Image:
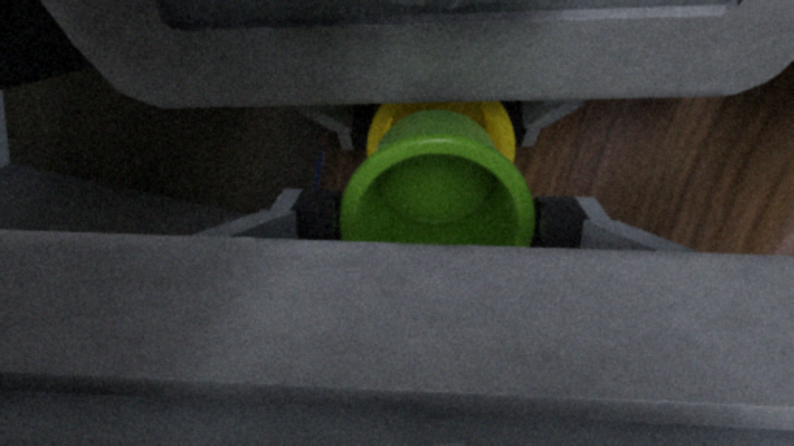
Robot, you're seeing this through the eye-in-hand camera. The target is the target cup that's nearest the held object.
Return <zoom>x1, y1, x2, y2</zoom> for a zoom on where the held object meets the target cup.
<zoom>350, 0, 590, 240</zoom>
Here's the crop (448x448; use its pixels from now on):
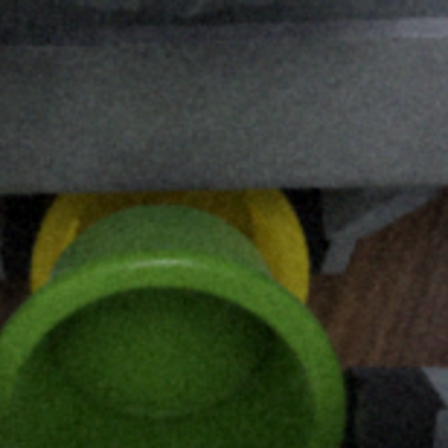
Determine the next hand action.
Swing the held object's tail end 6° toward the camera, pivoting on its leading end. Shift the held object 2.2 mm right and 3.5 mm away from the camera. Then guide it straight in.
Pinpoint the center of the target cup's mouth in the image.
(169,285)
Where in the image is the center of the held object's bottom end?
(159,315)
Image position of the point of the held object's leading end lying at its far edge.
(167,416)
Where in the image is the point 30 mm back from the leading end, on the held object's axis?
(160,402)
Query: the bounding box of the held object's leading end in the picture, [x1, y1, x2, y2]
[42, 202, 277, 416]
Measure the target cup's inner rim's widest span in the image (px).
228 px
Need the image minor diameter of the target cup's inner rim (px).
215 px
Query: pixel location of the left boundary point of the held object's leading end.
(43,324)
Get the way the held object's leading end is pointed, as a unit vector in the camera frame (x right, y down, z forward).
[0.06, -0.50, 0.86]
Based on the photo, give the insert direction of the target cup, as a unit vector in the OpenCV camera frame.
[0.05, -0.40, 0.91]
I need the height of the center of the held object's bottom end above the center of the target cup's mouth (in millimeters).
29.4 mm
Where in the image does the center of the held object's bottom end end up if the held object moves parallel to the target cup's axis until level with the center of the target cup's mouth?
(156,269)
